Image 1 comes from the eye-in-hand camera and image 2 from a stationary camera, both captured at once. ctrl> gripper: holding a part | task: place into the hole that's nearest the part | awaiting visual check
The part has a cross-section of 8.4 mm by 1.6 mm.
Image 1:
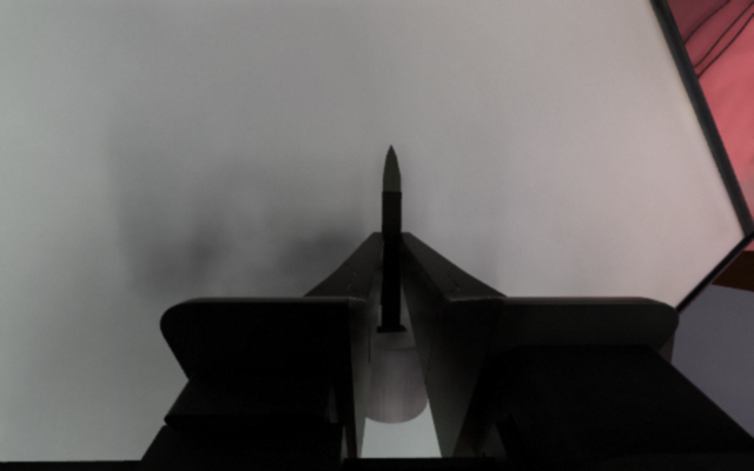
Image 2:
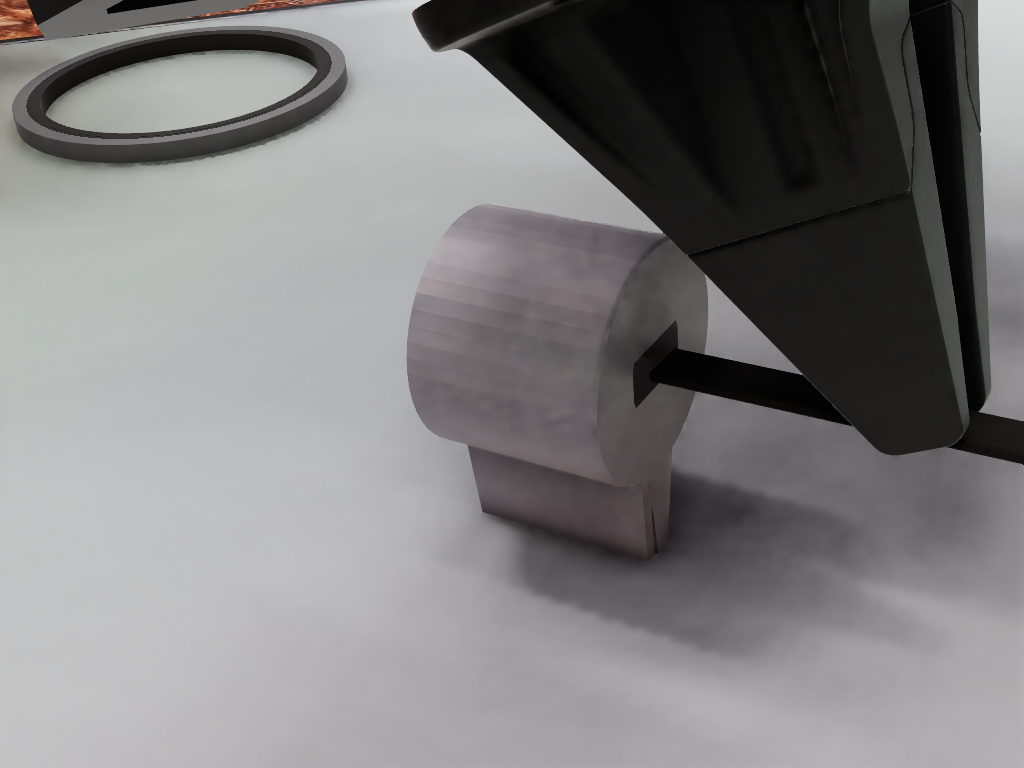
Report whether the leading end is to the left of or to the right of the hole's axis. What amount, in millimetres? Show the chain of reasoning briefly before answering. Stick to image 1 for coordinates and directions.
Leading end at (390, 327), hole at (390, 328)
Gap along the axis ≈ 0.8 mm
Pushed straight in, it lands at (390, 328)
Its miss has a component of 0.3 px to the right
Scale that way ≈ 2.24 px/mm
Offset = 0.3 / 2.24 = 0.1 mm
Answer: Right, 0.1 mm
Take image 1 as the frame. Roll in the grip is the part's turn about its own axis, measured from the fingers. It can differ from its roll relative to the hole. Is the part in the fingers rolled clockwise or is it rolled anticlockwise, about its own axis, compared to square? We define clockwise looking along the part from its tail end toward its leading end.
Anticlockwise
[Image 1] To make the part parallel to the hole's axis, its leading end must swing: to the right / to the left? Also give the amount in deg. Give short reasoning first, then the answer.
Leading end at (390, 327)
50 mm back along its center line: (391, 214)
If it were straight, that would be at (394, 215)
The difference has a component of 3.0 px to the left
At about 2.31 px/mm, that's 3.0 / 2.31 = 1.3 mm
Its tail end leans asin(1.3 / 50) = 1° that way, so its leading end points to the right
Answer: Left, 1 deg
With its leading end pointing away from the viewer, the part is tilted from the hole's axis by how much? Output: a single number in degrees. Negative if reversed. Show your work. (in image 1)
If it were straight, the part would be seen about 66° from end-on
It's seen about 66° from end-on
Its tail end leans 66 - 66 = 0°
Answer: 0
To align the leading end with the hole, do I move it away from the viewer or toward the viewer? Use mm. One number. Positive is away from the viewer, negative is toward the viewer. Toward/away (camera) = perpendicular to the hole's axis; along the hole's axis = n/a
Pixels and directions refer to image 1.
+0.1
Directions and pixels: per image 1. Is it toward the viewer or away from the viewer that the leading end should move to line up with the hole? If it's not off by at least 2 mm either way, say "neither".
neither
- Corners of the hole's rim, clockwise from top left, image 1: (373, 326), (403, 324), (408, 331), (376, 333)
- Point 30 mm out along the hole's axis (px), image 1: (392, 262)
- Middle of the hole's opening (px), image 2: (656, 363)
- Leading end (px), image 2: (661, 364)
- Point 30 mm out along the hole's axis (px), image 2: (866, 411)
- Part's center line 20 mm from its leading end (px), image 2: (799, 394)
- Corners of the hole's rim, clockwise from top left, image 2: (677, 318), (678, 361), (634, 410), (632, 365)
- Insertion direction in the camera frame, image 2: [-0.86, -0.21, 0.47]
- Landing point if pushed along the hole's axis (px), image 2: (655, 362)
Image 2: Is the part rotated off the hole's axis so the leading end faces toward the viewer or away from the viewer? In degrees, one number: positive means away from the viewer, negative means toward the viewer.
-1
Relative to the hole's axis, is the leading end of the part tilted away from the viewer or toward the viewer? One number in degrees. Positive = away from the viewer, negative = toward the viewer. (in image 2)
-1
